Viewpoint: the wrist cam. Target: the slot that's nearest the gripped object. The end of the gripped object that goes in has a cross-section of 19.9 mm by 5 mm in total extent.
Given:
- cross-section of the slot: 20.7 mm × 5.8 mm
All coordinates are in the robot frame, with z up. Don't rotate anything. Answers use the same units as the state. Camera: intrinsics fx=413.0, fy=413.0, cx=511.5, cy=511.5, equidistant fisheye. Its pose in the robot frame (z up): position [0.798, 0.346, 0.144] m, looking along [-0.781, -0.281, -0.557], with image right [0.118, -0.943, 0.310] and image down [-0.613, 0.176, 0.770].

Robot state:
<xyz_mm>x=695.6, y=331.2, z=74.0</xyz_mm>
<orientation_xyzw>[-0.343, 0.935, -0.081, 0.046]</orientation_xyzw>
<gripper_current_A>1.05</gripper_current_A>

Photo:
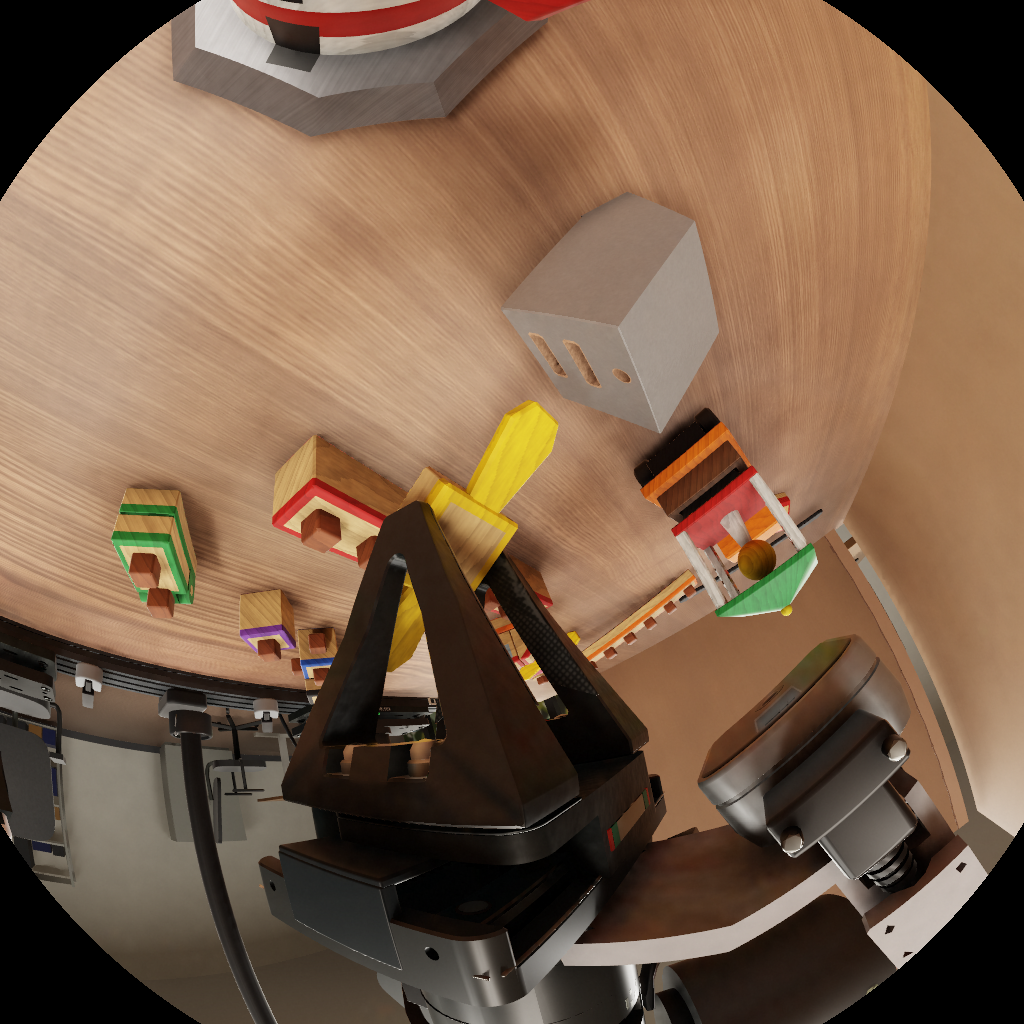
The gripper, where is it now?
x=695.6, y=331.2, z=74.0
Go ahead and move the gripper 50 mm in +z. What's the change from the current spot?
x=0.0, y=0.0, z=50.0
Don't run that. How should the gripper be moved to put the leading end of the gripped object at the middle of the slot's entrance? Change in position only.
x=8.1, y=-16.3, z=-11.5
